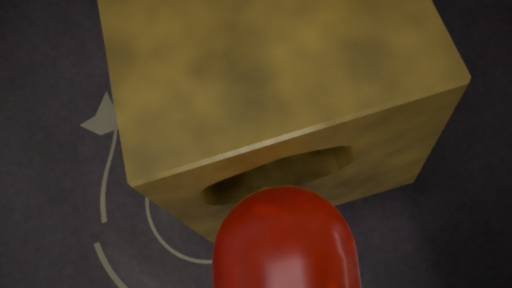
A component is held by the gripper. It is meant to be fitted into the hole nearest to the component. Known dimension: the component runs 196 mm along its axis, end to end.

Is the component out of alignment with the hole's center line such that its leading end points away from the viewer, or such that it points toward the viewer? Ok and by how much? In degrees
toward, 2°

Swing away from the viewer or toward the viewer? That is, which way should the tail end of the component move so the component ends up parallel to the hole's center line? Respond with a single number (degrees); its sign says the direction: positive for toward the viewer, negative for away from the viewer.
2

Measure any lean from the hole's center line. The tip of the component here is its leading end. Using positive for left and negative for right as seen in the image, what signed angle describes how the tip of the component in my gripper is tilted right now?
-12°

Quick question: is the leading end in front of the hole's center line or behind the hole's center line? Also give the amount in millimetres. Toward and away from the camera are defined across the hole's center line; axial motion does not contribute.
0 mm

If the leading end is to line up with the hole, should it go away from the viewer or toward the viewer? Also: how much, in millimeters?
0 mm
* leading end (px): (278, 188)
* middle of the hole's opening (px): (278, 177)
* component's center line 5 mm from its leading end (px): (281, 222)
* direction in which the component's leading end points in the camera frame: [-0.06, -0.94, 0.35]
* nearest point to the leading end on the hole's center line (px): (280, 186)
